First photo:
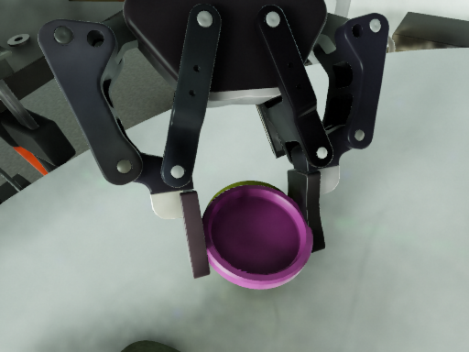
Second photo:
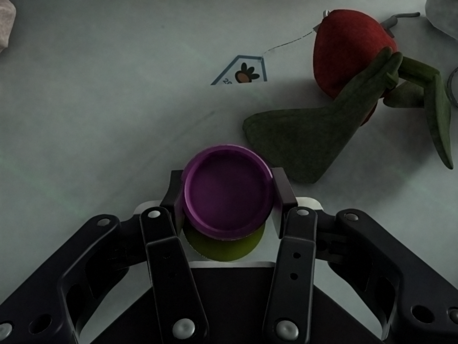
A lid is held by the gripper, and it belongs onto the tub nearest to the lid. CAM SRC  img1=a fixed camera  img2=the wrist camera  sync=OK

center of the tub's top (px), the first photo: [249, 217]
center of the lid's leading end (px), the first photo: [255, 234]
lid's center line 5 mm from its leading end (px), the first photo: [256, 228]
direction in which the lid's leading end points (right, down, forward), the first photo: [-0.08, 0.66, 0.75]
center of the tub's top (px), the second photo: [224, 216]
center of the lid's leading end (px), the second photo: [227, 192]
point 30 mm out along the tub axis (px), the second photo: [235, 208]
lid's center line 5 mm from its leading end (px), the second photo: [227, 190]
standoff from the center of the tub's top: 5.2 mm
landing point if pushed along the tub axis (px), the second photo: [225, 194]
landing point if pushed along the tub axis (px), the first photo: [255, 239]

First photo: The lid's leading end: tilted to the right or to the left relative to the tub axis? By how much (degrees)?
9.3° left

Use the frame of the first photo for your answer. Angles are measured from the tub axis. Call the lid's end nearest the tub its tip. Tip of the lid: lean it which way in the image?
Right

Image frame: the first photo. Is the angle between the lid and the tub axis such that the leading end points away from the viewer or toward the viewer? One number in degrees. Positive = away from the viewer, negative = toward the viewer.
-2.5

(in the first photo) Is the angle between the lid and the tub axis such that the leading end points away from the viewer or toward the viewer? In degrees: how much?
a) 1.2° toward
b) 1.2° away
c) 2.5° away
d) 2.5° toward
d

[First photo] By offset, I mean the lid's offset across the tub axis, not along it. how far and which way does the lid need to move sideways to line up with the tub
2.0 mm left

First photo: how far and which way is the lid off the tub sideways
2.0 mm right

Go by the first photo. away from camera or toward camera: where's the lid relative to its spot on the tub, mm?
toward camera, 12.1 mm

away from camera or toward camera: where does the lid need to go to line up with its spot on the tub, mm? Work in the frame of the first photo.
away from camera, 12.1 mm
